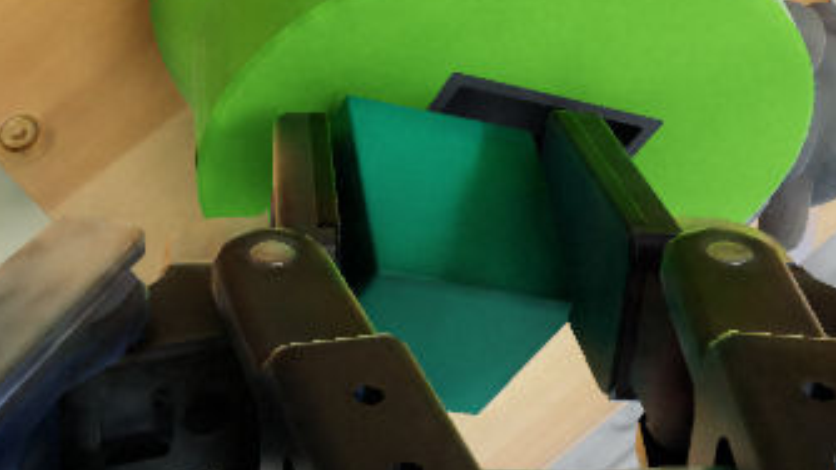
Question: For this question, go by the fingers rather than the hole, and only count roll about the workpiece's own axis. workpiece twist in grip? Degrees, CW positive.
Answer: +18.2°

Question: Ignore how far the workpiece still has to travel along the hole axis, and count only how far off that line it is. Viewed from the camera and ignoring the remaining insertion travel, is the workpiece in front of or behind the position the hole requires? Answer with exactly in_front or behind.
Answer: in_front

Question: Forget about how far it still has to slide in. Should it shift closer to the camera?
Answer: No

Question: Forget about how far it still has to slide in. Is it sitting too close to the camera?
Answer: Yes

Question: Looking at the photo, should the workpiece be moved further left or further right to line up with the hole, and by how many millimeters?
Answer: Further right, 15 mm
